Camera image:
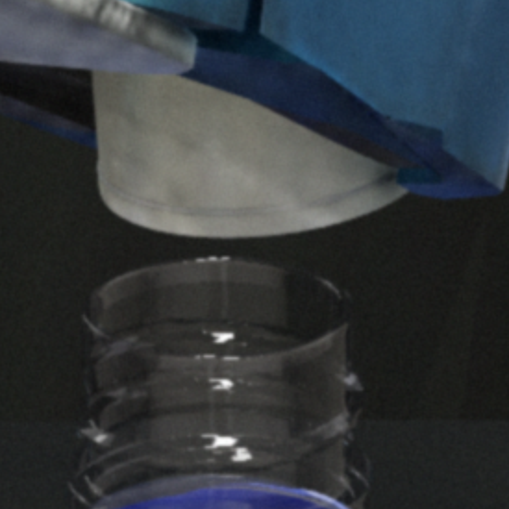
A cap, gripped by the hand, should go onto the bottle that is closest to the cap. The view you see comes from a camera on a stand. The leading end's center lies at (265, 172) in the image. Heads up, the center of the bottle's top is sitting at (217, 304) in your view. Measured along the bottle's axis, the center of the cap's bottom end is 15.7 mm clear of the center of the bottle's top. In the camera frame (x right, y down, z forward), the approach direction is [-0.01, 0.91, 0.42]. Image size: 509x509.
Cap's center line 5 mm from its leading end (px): (261, 134)
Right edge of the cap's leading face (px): (431, 156)
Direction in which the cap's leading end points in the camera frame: [0.09, 0.90, 0.44]
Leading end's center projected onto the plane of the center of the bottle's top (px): (265, 291)
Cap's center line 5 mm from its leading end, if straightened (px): (265, 134)

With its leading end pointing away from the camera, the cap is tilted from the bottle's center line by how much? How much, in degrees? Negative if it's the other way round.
1

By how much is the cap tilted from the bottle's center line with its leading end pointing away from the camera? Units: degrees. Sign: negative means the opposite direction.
1

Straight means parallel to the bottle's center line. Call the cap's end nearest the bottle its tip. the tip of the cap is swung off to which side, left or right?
right

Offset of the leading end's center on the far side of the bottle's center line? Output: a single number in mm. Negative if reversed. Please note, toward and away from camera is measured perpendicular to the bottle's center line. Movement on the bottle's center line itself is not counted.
4
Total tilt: 6°
